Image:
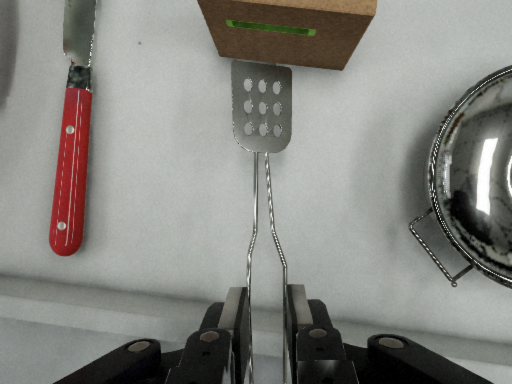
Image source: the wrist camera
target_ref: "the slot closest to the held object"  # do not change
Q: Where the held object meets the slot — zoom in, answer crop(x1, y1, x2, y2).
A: crop(150, 0, 460, 310)
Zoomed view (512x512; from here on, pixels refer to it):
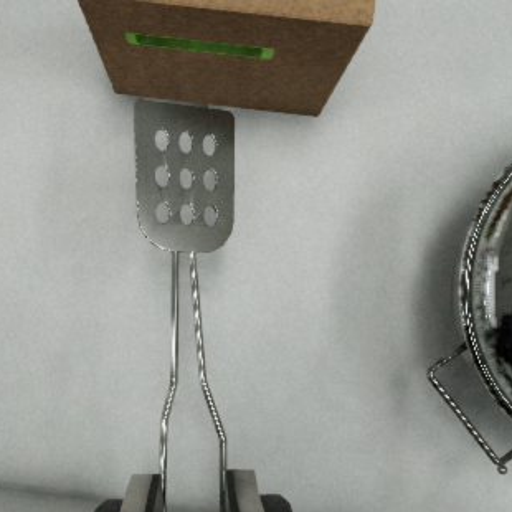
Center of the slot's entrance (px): (199,46)
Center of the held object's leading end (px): (185,105)
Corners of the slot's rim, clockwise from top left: (134,34), (264,48), (262,57), (137,43)
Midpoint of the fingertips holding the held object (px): (194,508)
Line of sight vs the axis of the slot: 69°
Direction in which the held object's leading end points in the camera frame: [-0.01, -1.00, 0.09]
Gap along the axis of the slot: 15.0 mm
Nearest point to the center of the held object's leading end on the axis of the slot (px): (191,106)
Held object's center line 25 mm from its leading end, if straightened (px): (172,204)
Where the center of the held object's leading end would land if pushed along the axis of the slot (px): (192,45)
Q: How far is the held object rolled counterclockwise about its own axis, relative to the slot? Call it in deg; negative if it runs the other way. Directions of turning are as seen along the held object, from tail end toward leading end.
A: -22
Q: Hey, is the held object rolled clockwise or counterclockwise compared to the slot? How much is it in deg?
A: 22° clockwise
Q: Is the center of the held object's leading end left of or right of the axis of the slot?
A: Left
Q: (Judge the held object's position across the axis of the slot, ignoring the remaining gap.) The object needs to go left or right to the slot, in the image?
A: Right
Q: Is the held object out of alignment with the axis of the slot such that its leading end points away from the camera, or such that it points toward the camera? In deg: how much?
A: 6° away
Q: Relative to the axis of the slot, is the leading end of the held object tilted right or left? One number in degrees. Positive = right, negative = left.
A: -8
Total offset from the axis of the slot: 1.6 mm
